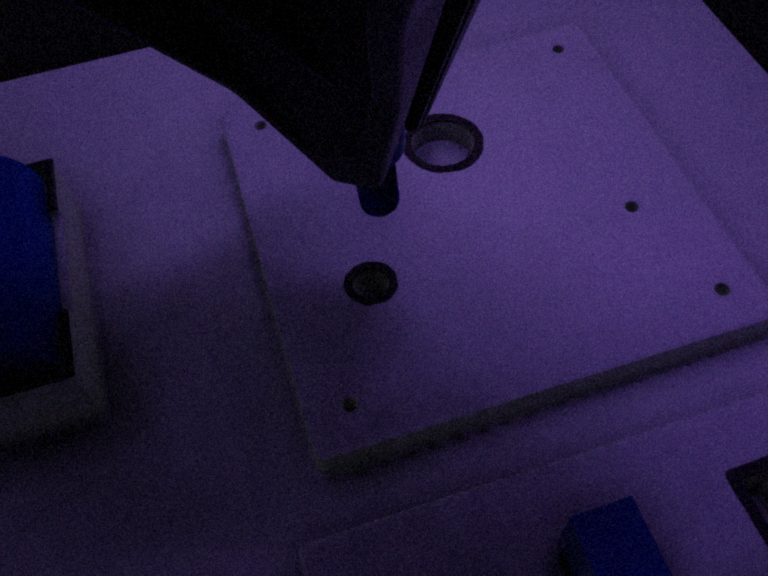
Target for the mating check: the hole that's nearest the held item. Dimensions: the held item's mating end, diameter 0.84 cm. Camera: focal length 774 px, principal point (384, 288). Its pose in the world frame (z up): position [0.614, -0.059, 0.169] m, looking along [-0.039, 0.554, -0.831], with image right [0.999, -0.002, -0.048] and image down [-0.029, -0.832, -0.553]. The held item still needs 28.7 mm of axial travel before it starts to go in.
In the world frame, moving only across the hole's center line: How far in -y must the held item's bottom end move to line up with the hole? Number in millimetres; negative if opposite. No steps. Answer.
1.3
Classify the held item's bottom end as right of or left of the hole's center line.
right
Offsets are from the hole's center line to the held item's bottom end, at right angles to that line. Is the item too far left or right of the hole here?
right
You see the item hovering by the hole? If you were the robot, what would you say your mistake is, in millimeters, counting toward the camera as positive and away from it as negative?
-1.0 mm
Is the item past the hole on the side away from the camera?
Yes
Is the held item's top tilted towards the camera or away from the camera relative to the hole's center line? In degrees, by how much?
9.2 degrees towards
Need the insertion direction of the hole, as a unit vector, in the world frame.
[0.00, 0.00, -1.00]
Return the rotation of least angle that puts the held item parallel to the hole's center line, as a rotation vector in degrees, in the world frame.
[-9, 2, 0]
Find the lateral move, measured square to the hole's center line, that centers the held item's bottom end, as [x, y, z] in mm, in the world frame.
[-3.6, -1.3, 0.0]
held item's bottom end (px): (379, 200)
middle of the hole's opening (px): (370, 282)
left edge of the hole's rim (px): (352, 284)
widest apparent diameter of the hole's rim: 37 px
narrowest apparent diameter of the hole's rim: 30 px
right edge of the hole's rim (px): (389, 280)
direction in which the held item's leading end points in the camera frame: [0.08, 0.41, 0.91]
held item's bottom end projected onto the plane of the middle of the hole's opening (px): (386, 277)
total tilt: 9.5 degrees
